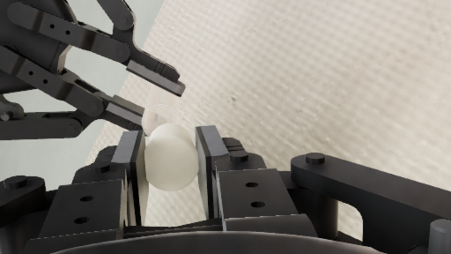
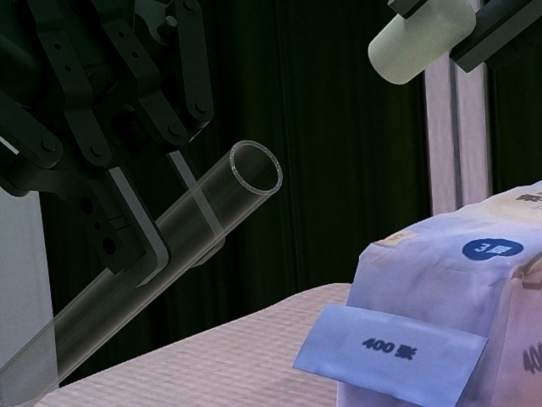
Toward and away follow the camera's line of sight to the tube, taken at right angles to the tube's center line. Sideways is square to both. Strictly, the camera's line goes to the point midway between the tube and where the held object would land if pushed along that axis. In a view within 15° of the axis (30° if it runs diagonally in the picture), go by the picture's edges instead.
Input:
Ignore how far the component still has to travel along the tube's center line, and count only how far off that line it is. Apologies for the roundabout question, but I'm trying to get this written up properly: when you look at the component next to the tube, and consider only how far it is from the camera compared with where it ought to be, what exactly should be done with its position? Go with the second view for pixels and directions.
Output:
Move it closer to the camera

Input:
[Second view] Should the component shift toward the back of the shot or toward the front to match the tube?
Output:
Toward the front
